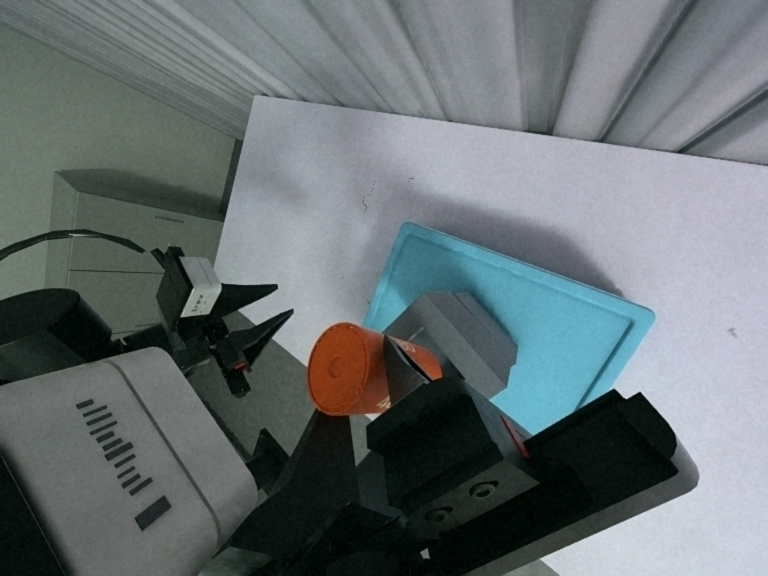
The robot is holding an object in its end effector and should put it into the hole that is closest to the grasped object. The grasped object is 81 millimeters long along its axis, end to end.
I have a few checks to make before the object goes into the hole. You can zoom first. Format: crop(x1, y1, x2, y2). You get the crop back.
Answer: crop(250, 240, 490, 480)
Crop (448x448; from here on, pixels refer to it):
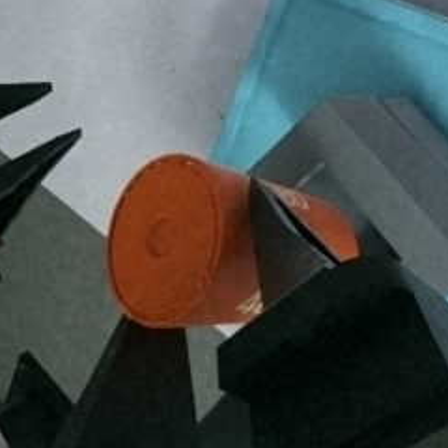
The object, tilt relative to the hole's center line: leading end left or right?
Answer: right
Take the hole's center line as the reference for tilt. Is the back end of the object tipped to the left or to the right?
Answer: left
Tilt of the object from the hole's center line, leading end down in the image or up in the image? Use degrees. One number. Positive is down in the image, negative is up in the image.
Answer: 20
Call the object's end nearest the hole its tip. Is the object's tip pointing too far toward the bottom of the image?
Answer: Yes
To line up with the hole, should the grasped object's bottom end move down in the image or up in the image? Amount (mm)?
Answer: up, 0.3 mm
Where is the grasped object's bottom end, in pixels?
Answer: [305, 255]
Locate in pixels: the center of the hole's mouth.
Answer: [319, 242]
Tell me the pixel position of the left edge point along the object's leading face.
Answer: [258, 247]
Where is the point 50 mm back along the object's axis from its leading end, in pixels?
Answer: [228, 244]
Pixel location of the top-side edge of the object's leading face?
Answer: [315, 198]
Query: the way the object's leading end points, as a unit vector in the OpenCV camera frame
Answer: [0.59, 0.33, 0.74]
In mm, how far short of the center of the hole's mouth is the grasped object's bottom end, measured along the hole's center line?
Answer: 17.2 mm
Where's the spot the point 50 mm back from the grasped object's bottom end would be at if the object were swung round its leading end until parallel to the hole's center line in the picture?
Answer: [243, 306]
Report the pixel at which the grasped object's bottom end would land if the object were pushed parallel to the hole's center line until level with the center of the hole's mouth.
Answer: [320, 243]
